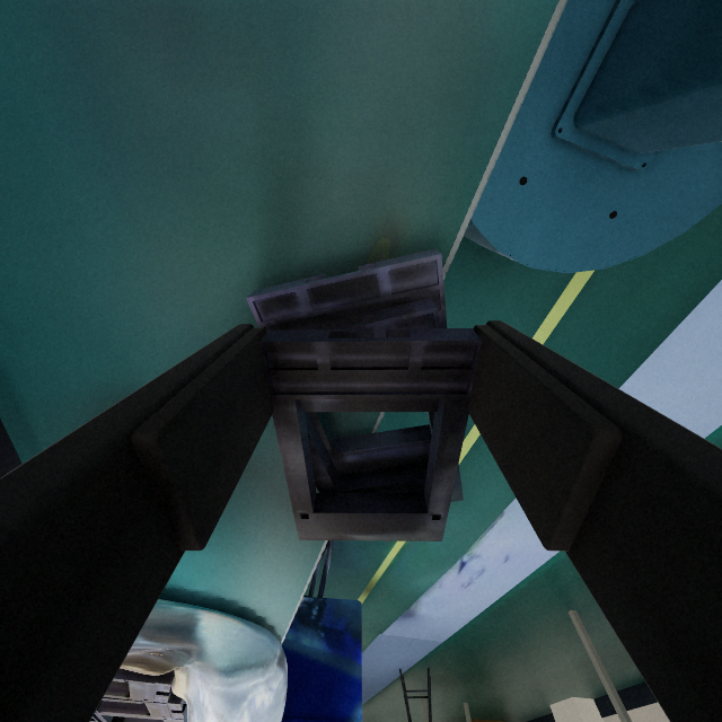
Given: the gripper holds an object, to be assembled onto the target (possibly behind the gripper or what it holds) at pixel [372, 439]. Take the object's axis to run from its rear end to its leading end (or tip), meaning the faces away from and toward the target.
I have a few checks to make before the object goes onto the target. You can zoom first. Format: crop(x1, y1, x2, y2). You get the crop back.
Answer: crop(150, 150, 560, 560)
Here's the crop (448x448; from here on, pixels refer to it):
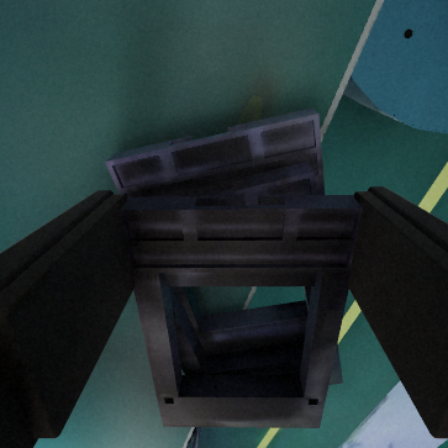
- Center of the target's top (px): (243, 316)
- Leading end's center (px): (240, 322)
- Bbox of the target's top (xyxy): [100, 170, 343, 403]
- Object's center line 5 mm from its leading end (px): (240, 335)
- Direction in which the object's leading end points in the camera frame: [0.02, -0.48, 0.88]
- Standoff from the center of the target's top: 2 mm
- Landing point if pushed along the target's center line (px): (240, 317)
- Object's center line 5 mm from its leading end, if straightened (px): (240, 336)

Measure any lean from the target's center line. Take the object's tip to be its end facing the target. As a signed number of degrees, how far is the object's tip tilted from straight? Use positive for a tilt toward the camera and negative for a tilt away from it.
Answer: -2°

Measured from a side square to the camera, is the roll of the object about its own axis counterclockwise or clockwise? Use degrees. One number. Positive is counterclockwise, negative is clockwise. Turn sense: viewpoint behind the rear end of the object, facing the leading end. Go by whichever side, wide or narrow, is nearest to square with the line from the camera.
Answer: 0

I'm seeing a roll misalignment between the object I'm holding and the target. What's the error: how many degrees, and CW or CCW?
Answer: 14° CW

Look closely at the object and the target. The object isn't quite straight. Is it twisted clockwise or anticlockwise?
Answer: clockwise
